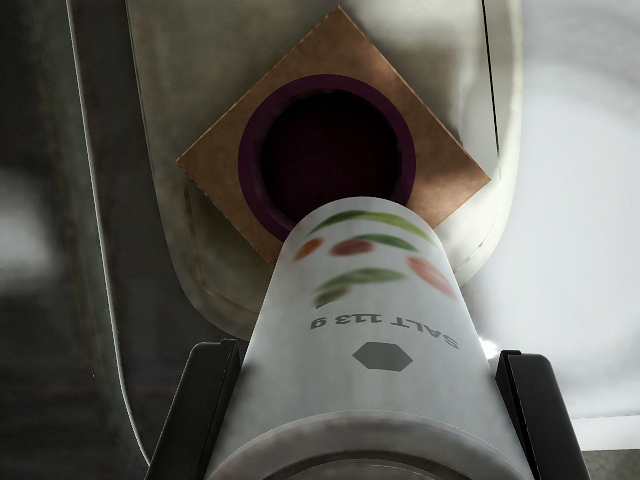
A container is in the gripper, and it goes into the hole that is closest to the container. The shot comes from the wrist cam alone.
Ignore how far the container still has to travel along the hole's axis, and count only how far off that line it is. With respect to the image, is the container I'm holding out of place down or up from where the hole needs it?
down

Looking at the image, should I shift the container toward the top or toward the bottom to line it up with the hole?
Shift it toward the top of the image.

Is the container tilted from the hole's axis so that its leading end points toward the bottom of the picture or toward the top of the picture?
up

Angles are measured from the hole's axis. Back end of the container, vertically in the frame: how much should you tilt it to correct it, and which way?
10°, up

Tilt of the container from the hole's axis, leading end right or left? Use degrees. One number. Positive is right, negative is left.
-1

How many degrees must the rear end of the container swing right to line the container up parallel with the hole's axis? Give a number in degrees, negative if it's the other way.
-1

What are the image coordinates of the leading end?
(361, 279)

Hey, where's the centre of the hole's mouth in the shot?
(325, 165)

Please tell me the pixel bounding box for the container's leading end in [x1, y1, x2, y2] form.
[276, 196, 448, 355]

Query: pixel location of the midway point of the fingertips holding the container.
(365, 384)

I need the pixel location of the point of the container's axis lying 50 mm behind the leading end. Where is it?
(364, 395)

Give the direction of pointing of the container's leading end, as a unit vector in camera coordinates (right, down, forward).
[0.05, -0.32, 0.95]

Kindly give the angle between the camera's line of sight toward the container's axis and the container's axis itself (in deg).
22°

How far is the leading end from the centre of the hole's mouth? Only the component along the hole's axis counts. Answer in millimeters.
Hard to tell when looking along the axis: about 27 to 46 mm. A look from the side would help.

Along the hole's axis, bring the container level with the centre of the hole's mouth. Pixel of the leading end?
(362, 254)

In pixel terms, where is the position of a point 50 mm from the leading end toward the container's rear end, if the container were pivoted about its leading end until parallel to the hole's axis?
(360, 346)
